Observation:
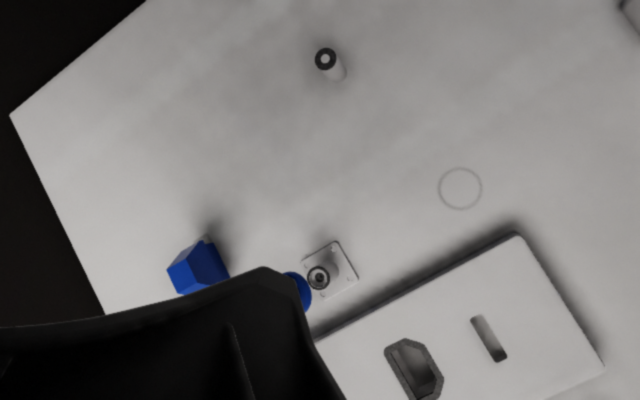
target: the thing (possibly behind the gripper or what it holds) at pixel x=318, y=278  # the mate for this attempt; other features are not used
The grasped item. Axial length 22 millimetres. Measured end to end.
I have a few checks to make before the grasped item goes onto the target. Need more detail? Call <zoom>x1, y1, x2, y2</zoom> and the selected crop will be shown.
<zoom>270, 230, 370, 330</zoom>
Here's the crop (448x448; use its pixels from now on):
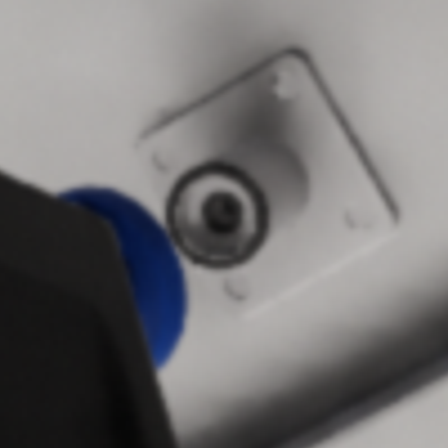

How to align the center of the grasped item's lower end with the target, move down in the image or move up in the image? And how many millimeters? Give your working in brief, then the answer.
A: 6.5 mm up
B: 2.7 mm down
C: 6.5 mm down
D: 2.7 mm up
Leading end at (104, 284), target at (215, 217)
Gap along the axis ≈ 13.5 mm
Pushed straight on, it lands at (159, 249)
Its miss has a component of 34.6 px down in the image
Scale that way ≈ 12.73 px/mm
Offset = 34.6 / 12.73 = 2.7 mm
So: D

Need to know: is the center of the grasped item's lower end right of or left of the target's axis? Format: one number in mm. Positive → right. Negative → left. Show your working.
Leading end at (104, 284), target at (215, 217)
Gap along the axis ≈ 13.5 mm
Pushed straight on, it lands at (159, 249)
Its miss has a component of 56.4 px left
Scale that way ≈ 12.25 px/mm
Offset = 56.4 / 12.25 = 4.6 mm
So: -4.6

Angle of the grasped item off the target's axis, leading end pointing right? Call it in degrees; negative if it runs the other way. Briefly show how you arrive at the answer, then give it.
Leading end at (104, 284)
10 mm back along its center line: (22, 320)
If it were straight, that would be at (57, 315)
The difference has a component of 36.5 px left
At about 13.95 px/mm, that's 36.5 / 13.95 = 2.6 mm
Its tail end leans asin(2.6 / 10) = 15° that way, so its leading end points right
So: 15
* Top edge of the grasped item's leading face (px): (101, 184)
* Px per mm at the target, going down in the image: 12.8
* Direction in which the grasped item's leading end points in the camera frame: [0.50, -0.06, 0.86]
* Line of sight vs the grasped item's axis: 37°
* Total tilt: 16°
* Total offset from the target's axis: 5.3 mm
